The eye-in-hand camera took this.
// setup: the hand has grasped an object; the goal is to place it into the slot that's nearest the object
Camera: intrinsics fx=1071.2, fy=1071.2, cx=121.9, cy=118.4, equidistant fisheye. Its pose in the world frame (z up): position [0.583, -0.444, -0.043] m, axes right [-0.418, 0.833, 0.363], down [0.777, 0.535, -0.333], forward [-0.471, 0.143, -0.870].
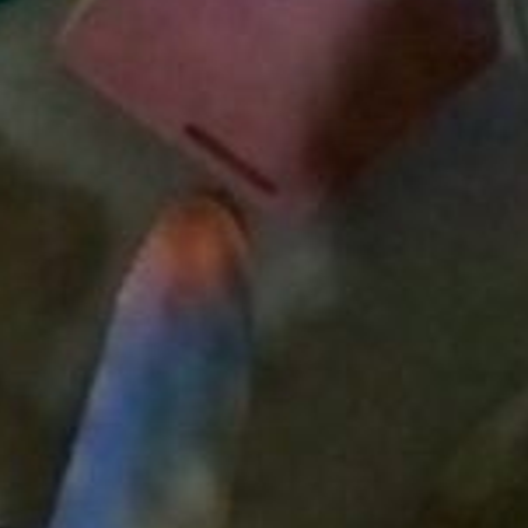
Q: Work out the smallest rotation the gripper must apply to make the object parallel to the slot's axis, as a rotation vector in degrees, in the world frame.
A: [0, 0, -1]
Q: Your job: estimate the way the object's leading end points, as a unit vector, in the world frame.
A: [-0.91, -0.01, -0.42]
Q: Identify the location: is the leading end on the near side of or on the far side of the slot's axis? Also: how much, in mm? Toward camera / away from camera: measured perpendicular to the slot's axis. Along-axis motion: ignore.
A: 2.8 mm to the near side
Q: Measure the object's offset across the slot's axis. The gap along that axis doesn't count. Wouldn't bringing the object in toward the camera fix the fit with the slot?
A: No
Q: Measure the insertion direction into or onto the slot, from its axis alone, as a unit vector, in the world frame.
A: [-0.91, 0.00, -0.42]
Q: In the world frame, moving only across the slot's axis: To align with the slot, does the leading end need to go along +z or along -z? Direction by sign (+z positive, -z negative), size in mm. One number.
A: -2.2
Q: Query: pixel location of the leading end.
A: (217,204)
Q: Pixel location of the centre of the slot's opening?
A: (231,160)
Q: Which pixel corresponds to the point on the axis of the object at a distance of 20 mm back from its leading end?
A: (190,319)
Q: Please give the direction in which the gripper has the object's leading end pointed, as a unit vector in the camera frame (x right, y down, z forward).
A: [0.21, -0.57, 0.79]
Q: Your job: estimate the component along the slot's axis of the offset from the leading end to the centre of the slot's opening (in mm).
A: 12.7
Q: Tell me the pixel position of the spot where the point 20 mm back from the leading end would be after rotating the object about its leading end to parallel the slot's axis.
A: (187,319)
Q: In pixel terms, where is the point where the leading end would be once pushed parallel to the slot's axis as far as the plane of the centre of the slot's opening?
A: (233,143)
